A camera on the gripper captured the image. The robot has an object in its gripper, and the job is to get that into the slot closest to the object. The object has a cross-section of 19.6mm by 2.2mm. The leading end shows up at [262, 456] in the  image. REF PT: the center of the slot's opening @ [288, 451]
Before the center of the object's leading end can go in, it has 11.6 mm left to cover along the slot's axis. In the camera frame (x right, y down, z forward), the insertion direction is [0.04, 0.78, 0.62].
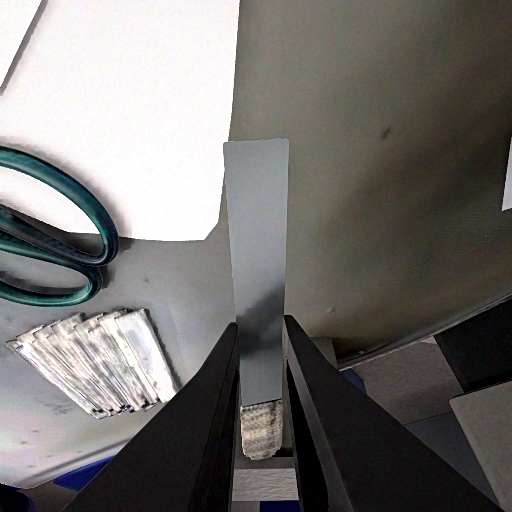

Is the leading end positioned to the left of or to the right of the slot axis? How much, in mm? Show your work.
Leading end at [262, 456], slot at [288, 451]
Gap along the axis ≈ 11.6 mm
Pushed straight in, it lands at [263, 465]
Its miss has a component of 24.6 px to the left
Scale that way ≈ 1.9 px/mm
Offset = 24.6 / 1.9 = 12.9 mm
Answer: left, 12.9 mm
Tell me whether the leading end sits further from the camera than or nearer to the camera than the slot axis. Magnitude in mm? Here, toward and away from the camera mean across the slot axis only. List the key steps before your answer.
Leading end at [262, 456], slot at [288, 451]
Gap along the axis ≈ 11.6 mm
Pushed straight in, it lands at [263, 465]
Its miss has a component of 15.5 px nearer to the camera
Scale that way ≈ 2.14 px/mm
Offset = 15.5 / 2.14 = 7.2 mm
Answer: nearer, 7.2 mm
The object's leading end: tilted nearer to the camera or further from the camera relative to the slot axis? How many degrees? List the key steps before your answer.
If it were straight, the object would be seen about 19° from end-on
It's seen about 27° from end-on
Its tail end leans 27 - 19 = 8° further from the camera, so its leading end points nearer to the camera
Answer: nearer, 8°
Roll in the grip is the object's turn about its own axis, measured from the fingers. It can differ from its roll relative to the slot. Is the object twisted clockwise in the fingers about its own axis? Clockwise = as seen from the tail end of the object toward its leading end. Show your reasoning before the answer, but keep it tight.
Across its leading end, its midline runs from [251, 459] to [274, 453]
Square in the fingers, that would run from [250, 457] to [274, 456]
So it's rolled about 12° anticlockwise
Answer: no
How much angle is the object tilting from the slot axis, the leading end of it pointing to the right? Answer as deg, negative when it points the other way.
0
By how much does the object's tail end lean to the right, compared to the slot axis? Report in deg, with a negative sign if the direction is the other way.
0
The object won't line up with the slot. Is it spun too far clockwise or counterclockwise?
It's spun 12° too far counterclockwise.
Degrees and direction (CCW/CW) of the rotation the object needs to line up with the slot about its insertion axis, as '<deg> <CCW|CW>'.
12 CW
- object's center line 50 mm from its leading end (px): [261, 392]
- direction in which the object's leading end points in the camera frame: [0.02, 0.86, 0.51]
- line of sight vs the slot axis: 20°
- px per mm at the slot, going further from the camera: 2.1
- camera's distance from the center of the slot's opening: 19.7 cm
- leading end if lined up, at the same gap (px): [288, 442]
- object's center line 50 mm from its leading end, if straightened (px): [259, 408]
